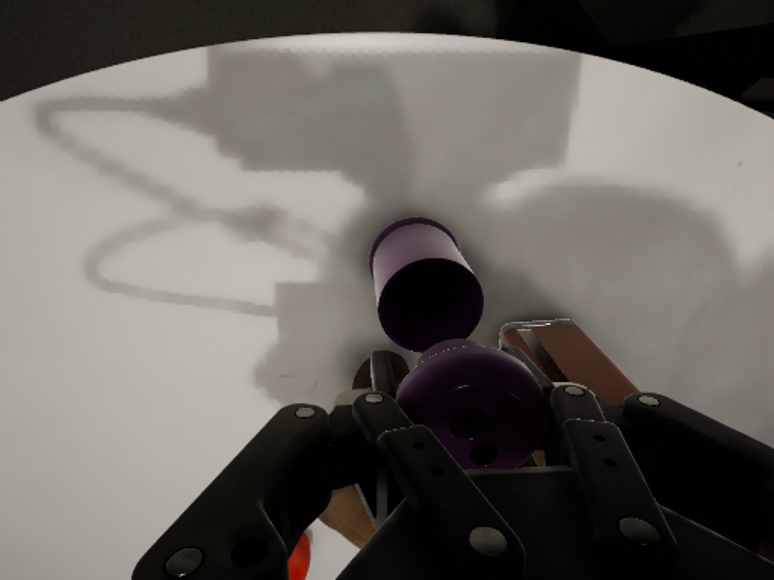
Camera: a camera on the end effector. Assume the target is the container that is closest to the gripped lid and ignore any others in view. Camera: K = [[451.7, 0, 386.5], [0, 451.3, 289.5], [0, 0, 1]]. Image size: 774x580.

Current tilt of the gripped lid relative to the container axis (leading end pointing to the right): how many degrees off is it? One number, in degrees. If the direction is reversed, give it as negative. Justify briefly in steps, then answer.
Leading end at (454, 375)
30 mm back along its center line: (474, 437)
If it were straight, that would be at (476, 437)
The difference has a component of 1.8 px to the left
At about 3.55 px/mm, that's 1.8 / 3.55 = 0.5 mm
Its rear end leans asin(0.5 / 30) = 1° that way, so its leading end points to the right
Answer: +1
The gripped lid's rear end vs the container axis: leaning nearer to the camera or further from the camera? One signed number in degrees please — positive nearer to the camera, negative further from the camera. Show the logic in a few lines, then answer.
If it were straight, the gripped lid would be seen about 37° from end-on
It's seen about 37° from end-on
Its rear end leans 37 - 37 = 0°
Answer: 0
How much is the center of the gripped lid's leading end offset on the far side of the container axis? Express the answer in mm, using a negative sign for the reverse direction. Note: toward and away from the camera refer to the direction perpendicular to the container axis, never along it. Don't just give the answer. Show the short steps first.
Leading end at (454, 375), container at (431, 307)
Gap along the axis ≈ 32.7 mm
Pushed straight in, it lands at (438, 328)
Its miss has a component of 21.6 px further from the camera
Scale that way ≈ 2.15 px/mm
Offset = 21.6 / 2.15 = 10.0 mm
Answer: +10.0
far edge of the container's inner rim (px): (445, 347)
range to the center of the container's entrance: 18.2 cm
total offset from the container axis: 10.0 mm
